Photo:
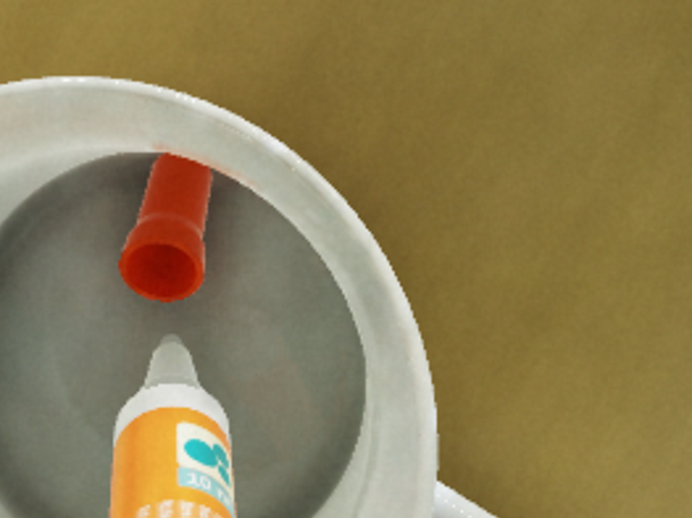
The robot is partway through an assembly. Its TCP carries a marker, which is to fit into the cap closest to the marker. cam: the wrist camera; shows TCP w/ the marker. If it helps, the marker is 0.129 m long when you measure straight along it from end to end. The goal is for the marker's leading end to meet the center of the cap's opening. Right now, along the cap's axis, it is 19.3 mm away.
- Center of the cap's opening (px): (161,270)
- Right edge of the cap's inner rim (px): (196,277)
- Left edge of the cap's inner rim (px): (126,263)
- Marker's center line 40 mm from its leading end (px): (172,500)
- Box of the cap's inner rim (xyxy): [126, 243, 196, 296]
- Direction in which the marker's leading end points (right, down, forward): [-0.05, -0.33, 0.94]
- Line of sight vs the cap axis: 44.2 degrees
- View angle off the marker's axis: 31.2 degrees
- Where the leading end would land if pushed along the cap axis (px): (186,261)
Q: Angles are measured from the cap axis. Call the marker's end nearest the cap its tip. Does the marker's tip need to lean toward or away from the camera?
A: It needs to lean toward the camera.
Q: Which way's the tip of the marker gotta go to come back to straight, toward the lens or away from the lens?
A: Toward
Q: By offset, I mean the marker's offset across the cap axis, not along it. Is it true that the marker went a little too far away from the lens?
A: No
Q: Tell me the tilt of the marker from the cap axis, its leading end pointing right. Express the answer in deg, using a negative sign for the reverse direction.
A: -5.6
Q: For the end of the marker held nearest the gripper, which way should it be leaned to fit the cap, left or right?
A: left
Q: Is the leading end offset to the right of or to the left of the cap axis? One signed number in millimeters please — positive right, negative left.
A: 4.1
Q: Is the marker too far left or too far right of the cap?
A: right
